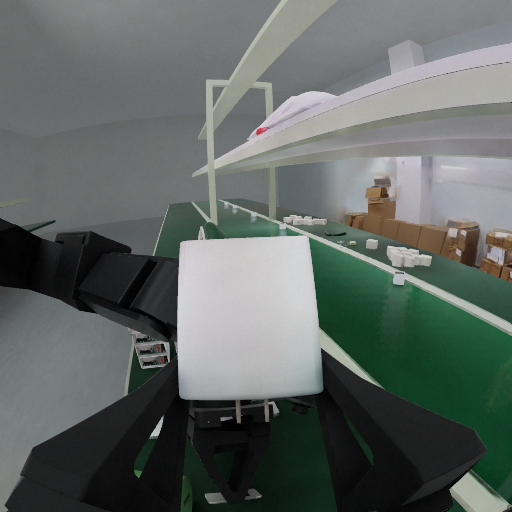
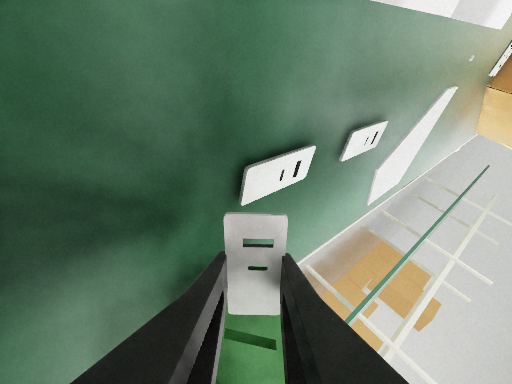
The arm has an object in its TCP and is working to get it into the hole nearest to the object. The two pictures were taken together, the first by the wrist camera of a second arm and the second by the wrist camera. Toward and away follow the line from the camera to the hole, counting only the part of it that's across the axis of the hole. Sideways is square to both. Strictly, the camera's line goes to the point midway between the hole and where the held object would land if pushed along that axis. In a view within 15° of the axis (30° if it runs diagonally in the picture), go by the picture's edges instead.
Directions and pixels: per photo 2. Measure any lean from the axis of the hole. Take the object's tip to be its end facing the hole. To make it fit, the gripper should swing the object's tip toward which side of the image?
Left

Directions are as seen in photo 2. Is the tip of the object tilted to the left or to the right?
The tip is tilted to the right.

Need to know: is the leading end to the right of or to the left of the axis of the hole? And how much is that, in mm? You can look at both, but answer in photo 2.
4.2 mm left

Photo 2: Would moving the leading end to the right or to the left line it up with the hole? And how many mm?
4.2 mm right

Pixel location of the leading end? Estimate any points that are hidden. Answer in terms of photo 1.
(206,498)

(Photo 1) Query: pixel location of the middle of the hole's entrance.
(186,499)

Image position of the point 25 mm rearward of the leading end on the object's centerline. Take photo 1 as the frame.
(232,496)

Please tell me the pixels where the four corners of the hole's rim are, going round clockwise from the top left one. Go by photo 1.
(189,492), (189,496), (184,506), (183,502)

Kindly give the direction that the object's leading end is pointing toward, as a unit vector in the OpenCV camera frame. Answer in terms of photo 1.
[-0.94, -0.13, -0.33]

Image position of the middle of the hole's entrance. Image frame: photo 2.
(250,339)

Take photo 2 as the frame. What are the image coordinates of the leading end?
(254,312)

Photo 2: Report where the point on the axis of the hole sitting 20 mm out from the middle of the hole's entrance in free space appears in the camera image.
(265,312)

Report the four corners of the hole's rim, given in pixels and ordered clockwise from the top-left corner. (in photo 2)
(224,327), (276,340), (276,350), (223,338)

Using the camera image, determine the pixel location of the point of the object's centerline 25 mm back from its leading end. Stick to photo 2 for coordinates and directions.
(255,269)

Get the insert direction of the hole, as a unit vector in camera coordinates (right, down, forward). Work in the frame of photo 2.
[-0.34, 0.82, 0.46]

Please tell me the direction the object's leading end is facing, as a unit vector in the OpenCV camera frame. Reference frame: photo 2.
[-0.01, 0.89, 0.46]

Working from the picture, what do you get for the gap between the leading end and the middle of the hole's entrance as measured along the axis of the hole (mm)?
17.9

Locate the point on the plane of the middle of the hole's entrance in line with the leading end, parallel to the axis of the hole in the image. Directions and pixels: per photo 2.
(241,336)

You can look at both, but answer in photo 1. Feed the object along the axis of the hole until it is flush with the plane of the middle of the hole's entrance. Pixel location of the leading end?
(187,497)

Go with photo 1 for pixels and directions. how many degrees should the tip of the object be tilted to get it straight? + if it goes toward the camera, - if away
-18°

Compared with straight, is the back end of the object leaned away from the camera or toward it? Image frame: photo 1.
Away from the camera

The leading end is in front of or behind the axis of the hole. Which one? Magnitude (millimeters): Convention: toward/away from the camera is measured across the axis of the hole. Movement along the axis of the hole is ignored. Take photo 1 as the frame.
4.2 mm behind

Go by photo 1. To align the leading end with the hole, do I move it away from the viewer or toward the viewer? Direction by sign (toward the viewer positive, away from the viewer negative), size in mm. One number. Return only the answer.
4.2
